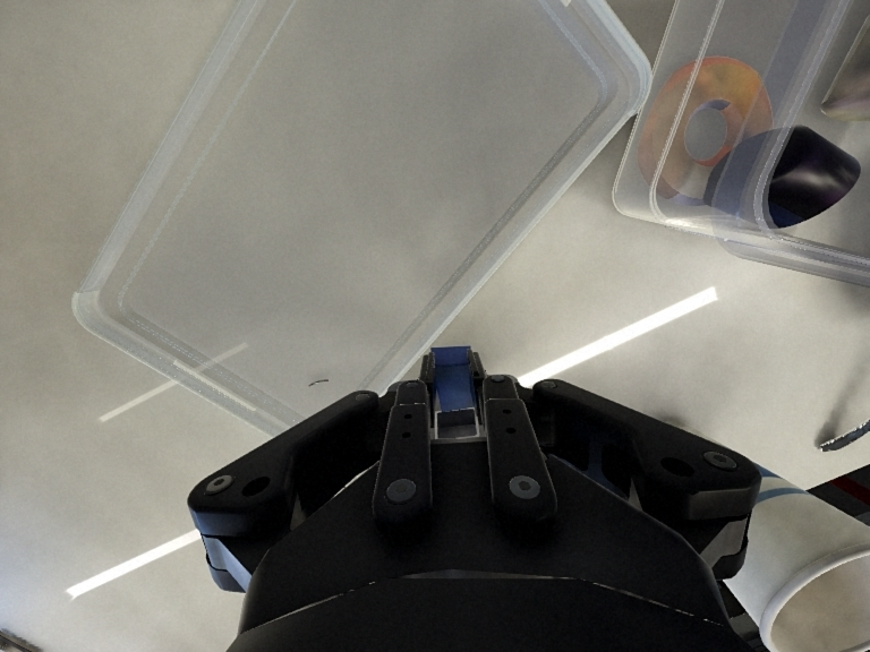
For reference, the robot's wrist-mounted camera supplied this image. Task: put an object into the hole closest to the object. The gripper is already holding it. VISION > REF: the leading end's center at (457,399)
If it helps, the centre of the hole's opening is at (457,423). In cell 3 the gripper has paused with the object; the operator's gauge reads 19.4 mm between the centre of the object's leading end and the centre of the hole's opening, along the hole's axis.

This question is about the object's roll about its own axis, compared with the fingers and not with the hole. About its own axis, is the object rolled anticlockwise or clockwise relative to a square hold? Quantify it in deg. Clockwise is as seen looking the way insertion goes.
anticlockwise, 3.9°
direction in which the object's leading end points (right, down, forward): [0.13, 0.95, 0.28]
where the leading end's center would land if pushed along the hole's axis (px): (460,427)
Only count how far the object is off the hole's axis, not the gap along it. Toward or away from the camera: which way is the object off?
Toward the camera
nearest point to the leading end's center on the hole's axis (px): (453,395)
